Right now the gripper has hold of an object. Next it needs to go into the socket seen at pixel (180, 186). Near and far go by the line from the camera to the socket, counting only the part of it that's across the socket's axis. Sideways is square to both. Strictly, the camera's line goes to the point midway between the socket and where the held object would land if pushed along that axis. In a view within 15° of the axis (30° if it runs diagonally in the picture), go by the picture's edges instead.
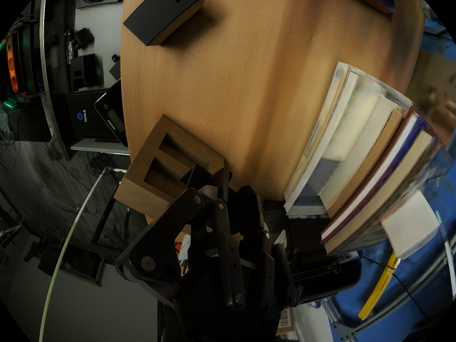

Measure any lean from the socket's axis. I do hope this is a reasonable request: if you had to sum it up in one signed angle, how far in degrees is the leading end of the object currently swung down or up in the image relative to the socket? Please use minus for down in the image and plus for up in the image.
+3°

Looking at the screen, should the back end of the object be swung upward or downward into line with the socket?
upward

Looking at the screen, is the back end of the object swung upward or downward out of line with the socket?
downward

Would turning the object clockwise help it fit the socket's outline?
No.

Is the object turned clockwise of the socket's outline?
Yes.

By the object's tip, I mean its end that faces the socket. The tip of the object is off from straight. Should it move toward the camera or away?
toward

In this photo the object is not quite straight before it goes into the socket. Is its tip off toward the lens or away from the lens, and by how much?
Away from the lens, 7°

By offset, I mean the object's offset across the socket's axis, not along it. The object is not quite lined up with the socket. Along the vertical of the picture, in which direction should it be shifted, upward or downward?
Upward
